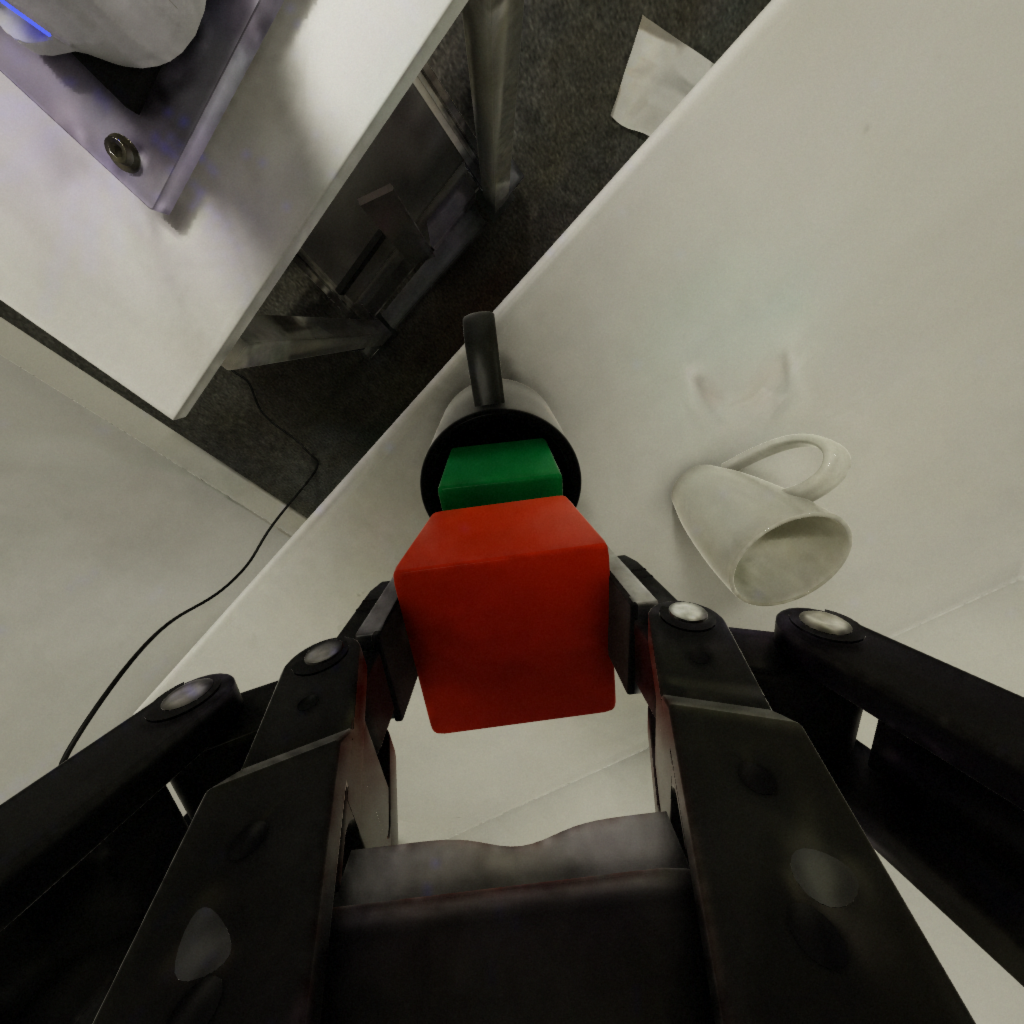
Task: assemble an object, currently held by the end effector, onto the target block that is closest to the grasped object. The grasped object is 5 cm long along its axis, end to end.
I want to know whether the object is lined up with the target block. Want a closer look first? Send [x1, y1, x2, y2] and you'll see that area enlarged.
[380, 440, 730, 790]
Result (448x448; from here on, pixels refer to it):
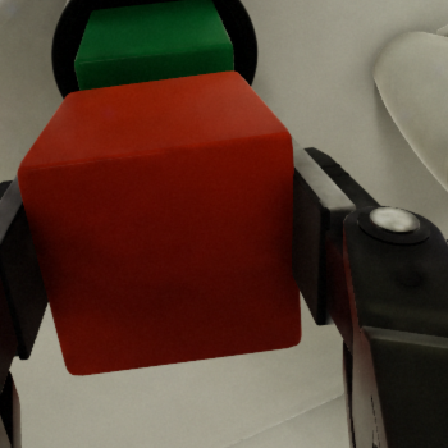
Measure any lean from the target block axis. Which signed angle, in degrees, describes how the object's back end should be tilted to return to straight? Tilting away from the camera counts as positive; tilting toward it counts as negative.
+13.7°
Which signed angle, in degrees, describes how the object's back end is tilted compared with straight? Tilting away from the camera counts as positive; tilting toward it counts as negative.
-13.7°
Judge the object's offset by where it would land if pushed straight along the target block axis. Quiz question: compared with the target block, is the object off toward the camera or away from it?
Away from it
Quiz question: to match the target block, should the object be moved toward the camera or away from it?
Toward it
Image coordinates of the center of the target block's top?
(161, 120)
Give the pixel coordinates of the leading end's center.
(163, 156)
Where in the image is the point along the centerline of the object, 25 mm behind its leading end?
(166, 199)
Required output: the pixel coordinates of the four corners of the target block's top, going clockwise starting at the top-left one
(71, 62), (234, 44), (236, 169), (100, 184)
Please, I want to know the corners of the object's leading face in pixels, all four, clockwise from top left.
(67, 91), (237, 68), (249, 214), (97, 235)
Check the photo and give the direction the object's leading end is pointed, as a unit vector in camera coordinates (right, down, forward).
[-0.04, -0.28, 0.96]
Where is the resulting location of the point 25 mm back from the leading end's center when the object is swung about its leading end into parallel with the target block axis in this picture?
(167, 218)
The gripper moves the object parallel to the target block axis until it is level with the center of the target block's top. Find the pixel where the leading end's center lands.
(161, 128)
